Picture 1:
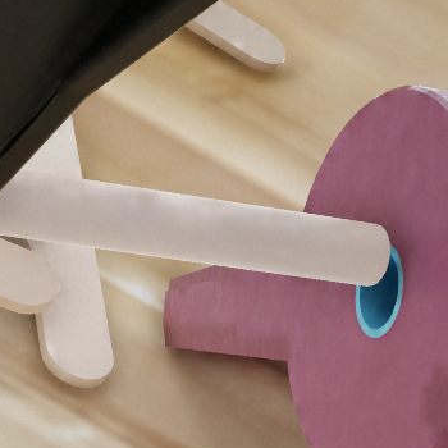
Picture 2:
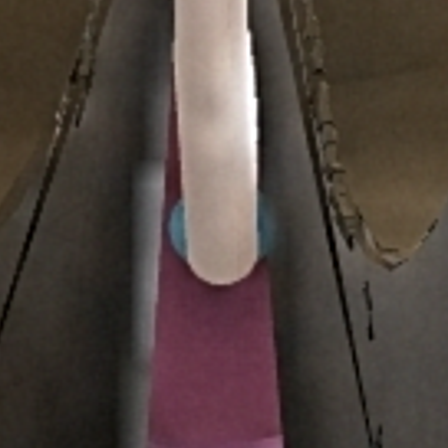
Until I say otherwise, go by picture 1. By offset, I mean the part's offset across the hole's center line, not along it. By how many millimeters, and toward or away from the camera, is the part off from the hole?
3 mm toward the camera.
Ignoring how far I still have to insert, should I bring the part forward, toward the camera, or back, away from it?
I should bring it back.
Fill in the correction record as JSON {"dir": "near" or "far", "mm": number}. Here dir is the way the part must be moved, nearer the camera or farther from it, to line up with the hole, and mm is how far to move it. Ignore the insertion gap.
{"dir": "far", "mm": 3}
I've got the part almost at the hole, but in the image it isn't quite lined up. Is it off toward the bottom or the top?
top
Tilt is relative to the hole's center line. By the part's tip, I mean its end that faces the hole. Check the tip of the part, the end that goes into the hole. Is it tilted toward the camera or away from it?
Away from it
